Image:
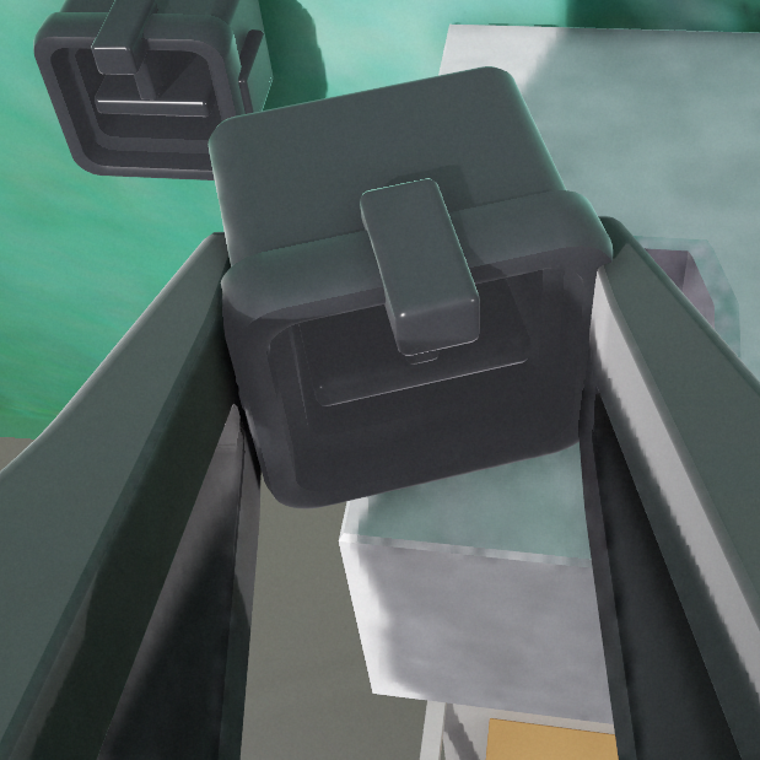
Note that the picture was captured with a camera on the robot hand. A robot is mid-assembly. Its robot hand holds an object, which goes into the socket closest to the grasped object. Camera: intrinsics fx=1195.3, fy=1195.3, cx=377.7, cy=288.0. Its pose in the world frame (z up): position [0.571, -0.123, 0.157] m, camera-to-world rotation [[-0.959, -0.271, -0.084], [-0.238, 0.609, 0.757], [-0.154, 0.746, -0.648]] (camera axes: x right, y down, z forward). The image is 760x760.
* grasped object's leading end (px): (409, 386)
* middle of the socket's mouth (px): (576, 316)
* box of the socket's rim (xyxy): [434, 239, 715, 405]
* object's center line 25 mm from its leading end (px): (392, 203)
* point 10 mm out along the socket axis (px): (579, 261)
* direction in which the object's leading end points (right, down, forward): [0.07, 0.65, 0.75]
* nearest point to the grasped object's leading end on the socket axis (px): (583, 188)
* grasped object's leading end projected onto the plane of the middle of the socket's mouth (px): (423, 505)
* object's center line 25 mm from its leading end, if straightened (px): (387, 200)

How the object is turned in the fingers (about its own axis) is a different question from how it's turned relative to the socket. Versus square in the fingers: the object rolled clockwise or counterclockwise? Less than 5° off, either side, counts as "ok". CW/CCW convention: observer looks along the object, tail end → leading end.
counterclockwise

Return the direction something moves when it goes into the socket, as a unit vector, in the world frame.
[-0.33, 0.94, 0.00]

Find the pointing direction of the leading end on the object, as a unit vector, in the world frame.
[-0.31, 0.95, -0.01]

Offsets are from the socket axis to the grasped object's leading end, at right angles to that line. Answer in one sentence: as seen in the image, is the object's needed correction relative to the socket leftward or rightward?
Its needed correction is rightward.

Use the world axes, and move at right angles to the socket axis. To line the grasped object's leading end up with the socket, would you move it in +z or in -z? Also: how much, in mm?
-z, 29 mm

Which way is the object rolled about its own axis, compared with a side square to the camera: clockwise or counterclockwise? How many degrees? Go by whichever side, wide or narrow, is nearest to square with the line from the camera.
counterclockwise, 9°

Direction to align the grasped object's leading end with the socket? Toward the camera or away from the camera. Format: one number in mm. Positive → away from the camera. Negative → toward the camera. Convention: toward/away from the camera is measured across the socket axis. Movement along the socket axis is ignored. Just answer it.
27

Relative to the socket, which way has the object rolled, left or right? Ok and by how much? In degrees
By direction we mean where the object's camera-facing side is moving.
right, 22°

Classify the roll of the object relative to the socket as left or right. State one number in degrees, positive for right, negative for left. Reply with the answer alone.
22

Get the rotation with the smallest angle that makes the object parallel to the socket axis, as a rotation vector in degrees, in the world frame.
[1, 0, 1]

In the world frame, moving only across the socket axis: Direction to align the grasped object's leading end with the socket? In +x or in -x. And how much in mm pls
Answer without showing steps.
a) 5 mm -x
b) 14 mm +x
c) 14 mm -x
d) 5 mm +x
c
